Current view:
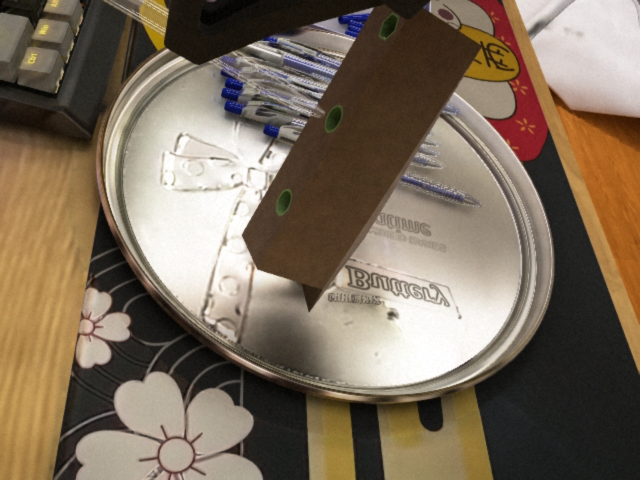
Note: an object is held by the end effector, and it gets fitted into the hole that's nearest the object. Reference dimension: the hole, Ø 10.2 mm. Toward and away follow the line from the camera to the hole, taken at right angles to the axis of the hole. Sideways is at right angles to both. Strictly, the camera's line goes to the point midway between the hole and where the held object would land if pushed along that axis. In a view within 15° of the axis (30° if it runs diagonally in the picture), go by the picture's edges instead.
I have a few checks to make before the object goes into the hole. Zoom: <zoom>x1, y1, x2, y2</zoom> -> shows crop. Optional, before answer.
<zoom>230, 40, 360, 170</zoom>
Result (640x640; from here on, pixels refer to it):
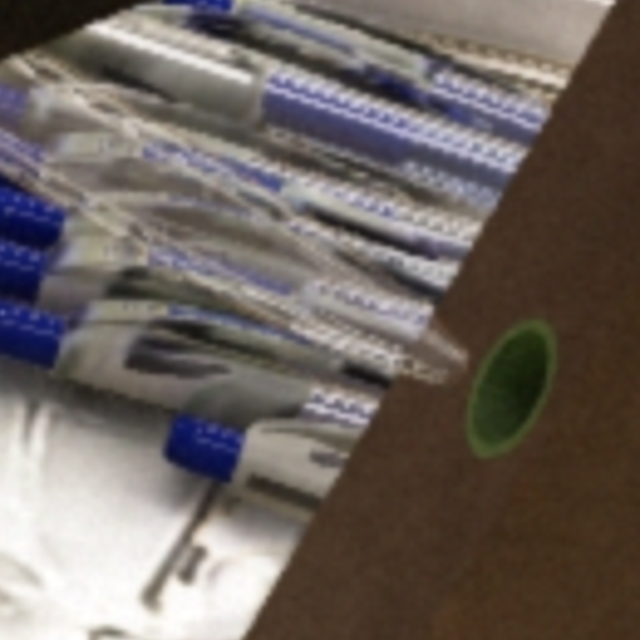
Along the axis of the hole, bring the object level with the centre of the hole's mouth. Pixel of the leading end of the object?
[521, 399]
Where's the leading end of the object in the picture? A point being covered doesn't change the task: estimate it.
[455, 367]
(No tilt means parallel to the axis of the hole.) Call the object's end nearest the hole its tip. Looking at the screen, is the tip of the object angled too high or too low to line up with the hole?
Too low
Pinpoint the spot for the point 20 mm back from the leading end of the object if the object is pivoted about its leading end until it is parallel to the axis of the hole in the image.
[250, 270]
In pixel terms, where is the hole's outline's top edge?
[537, 331]
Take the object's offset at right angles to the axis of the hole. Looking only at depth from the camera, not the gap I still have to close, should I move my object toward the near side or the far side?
Toward the far side.
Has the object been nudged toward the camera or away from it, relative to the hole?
Toward it
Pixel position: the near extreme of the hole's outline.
[538, 401]
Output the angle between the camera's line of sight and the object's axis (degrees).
63
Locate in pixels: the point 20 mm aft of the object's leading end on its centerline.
[257, 251]
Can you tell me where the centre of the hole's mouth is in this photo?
[510, 388]
